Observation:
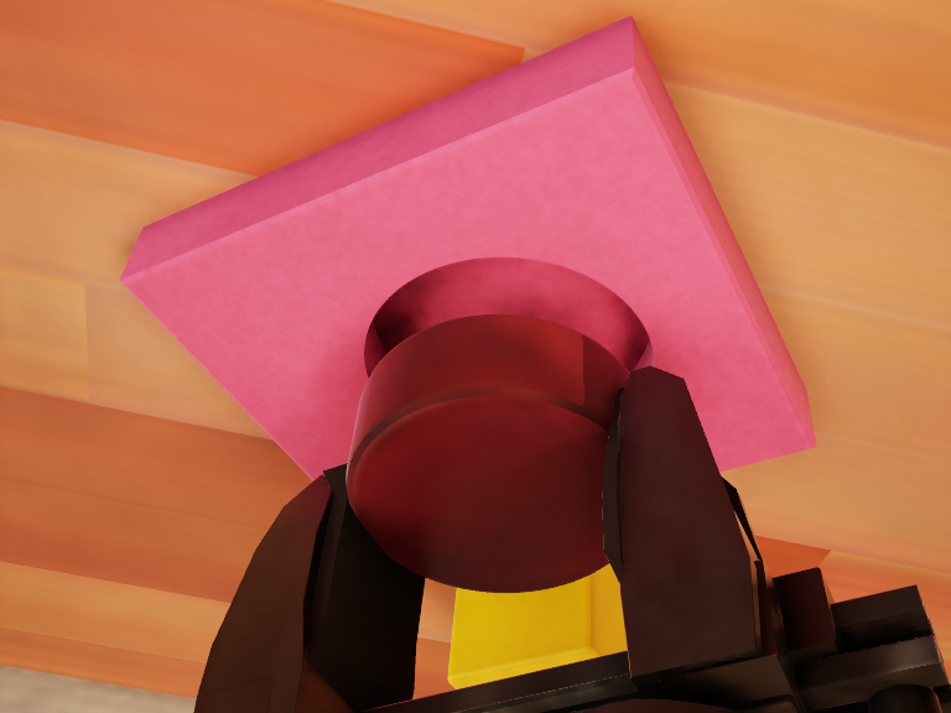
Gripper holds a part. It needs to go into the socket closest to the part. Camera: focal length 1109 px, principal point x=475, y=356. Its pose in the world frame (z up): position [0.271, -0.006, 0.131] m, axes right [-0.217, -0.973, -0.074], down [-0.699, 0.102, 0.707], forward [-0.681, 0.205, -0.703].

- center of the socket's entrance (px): x=508, y=368
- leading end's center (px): x=502, y=419
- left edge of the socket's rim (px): x=364, y=357
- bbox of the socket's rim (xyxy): [364, 257, 653, 460]
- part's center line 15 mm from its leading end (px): x=498, y=495
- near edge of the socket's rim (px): x=516, y=257
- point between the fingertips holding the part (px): x=515, y=473
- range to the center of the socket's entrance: 16.9 cm
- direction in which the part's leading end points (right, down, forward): [0.05, -0.66, 0.75]
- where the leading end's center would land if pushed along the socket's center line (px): x=505, y=376

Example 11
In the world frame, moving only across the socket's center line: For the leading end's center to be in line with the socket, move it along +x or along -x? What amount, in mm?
+x, 1.7 mm

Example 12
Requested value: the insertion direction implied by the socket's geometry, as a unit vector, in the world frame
[0.00, 0.00, -1.00]

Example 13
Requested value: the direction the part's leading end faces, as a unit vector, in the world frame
[-0.07, 0.04, -1.00]

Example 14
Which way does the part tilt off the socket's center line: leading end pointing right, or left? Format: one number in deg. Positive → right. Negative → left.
-1

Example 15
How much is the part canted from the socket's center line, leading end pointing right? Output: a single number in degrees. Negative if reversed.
-1

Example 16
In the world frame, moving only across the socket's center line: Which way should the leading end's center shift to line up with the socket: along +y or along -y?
-y

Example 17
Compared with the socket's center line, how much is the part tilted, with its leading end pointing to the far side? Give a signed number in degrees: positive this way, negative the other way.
4

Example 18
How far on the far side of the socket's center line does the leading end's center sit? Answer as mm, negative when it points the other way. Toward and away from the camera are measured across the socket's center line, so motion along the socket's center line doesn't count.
1.8

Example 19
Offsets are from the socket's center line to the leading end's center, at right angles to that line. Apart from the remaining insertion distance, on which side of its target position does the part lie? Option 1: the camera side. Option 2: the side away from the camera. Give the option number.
2

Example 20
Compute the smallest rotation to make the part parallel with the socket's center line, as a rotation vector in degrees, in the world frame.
[-2, -4, 0]
